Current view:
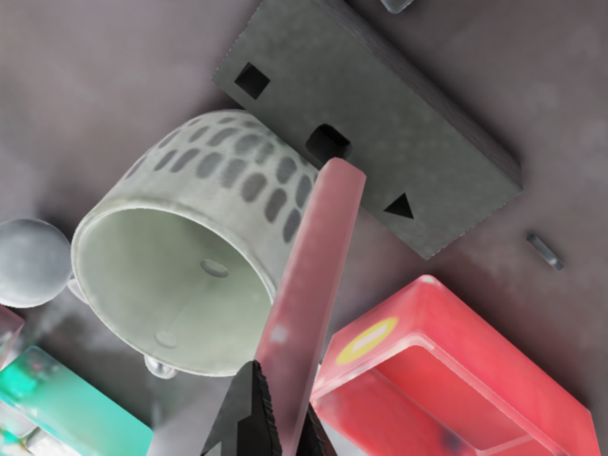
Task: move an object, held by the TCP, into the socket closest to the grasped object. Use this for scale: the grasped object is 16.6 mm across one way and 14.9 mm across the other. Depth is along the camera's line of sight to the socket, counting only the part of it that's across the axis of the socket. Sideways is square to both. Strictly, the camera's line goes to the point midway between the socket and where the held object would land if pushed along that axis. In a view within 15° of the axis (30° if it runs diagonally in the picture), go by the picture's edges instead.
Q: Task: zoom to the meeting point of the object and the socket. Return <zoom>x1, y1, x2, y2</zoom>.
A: <zoom>240, 100, 450, 310</zoom>
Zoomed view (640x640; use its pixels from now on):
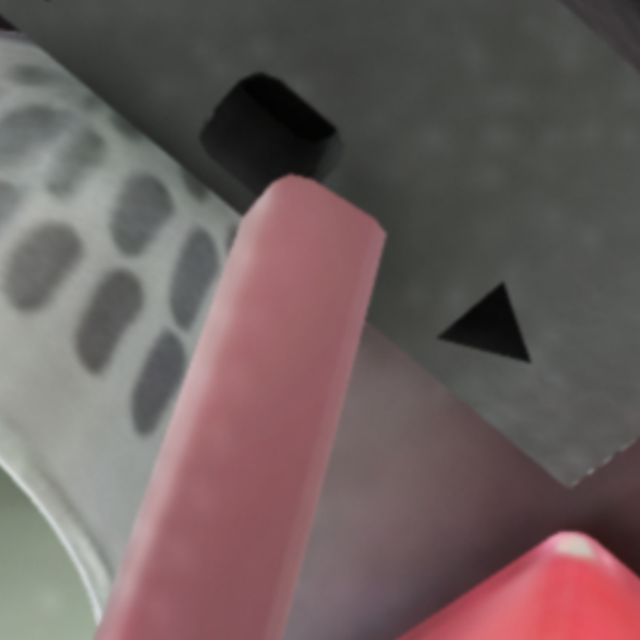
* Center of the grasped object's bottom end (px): (311, 234)
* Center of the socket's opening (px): (270, 142)
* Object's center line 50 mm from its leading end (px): (221, 530)
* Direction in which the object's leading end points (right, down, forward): [0.24, -0.70, 0.67]
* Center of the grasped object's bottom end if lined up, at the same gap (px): (216, 242)
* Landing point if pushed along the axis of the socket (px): (357, 132)
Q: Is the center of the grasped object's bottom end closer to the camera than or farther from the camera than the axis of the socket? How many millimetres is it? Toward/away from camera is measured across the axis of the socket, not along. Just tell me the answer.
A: Closer, 7.5 mm
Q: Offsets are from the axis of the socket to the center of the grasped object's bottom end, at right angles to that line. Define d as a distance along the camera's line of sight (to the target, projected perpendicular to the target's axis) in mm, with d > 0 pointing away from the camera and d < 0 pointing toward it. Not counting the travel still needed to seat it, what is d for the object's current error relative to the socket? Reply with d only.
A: -7.5
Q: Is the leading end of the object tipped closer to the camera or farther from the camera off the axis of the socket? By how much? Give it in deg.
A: Closer, 9°
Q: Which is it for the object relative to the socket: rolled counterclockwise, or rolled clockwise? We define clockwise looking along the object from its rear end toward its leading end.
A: Counterclockwise
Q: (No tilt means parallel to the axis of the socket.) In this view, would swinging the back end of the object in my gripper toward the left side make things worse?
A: No
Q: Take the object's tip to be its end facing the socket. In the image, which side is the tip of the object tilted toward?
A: Left
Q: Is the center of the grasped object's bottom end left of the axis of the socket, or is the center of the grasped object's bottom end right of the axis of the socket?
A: Right
